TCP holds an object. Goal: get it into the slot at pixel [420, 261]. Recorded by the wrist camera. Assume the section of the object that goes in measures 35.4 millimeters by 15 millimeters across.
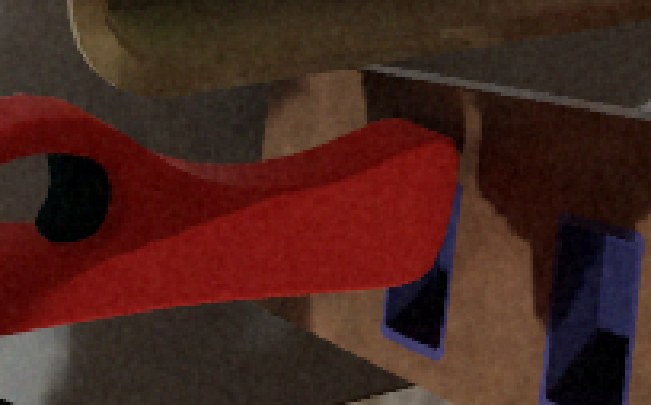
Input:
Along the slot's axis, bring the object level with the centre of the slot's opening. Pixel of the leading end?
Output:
(430, 197)

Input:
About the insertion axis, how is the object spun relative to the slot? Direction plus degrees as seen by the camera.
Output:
CW 7°

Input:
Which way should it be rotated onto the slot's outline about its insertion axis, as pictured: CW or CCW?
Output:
CCW

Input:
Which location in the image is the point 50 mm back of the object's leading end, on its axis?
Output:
(282, 205)

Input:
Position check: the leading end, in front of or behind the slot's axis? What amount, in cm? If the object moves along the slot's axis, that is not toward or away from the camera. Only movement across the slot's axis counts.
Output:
In front, 0.5 cm

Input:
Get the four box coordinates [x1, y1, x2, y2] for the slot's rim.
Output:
[384, 177, 457, 351]

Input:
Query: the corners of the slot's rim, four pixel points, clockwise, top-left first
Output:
(402, 177), (457, 192), (439, 351), (384, 326)

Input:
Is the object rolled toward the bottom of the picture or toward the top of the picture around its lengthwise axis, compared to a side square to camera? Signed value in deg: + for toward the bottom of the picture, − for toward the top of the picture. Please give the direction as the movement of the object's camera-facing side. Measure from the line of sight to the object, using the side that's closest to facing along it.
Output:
24

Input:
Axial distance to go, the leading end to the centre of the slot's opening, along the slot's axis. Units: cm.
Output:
0.0 cm

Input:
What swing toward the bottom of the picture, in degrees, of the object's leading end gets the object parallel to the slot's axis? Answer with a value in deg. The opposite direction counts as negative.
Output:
1

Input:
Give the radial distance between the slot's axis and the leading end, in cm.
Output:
1.5 cm
